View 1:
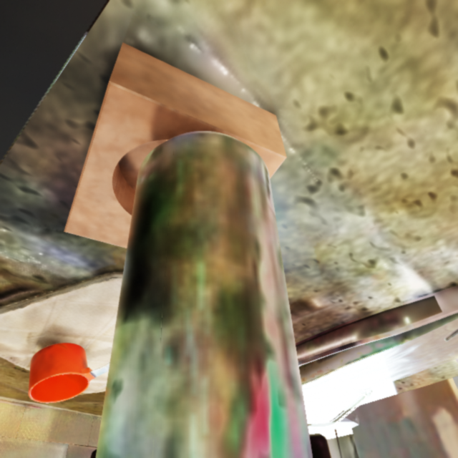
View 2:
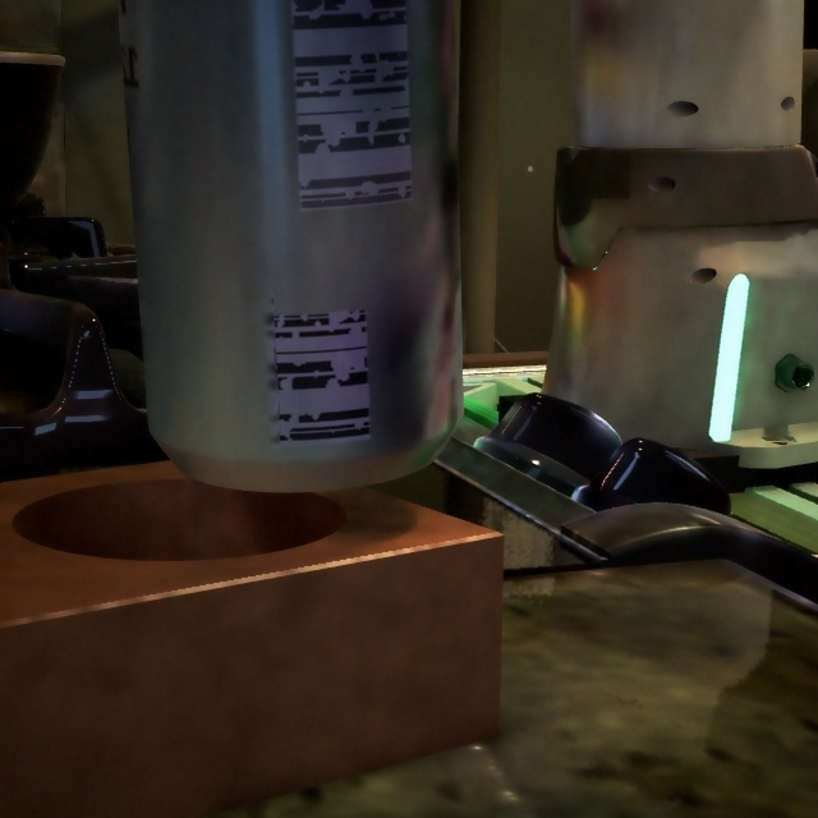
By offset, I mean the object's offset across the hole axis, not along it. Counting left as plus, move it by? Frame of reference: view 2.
22.9 mm
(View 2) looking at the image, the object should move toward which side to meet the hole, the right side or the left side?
the left side
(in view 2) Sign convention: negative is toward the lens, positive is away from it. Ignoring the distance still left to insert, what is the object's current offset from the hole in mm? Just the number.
6.5
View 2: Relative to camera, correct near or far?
Near
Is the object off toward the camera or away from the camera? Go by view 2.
away from the camera
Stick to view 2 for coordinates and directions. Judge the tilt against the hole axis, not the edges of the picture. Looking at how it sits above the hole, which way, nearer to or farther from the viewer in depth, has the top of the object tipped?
Toward the viewer
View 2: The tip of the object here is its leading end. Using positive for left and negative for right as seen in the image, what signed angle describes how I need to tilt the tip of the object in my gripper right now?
3°
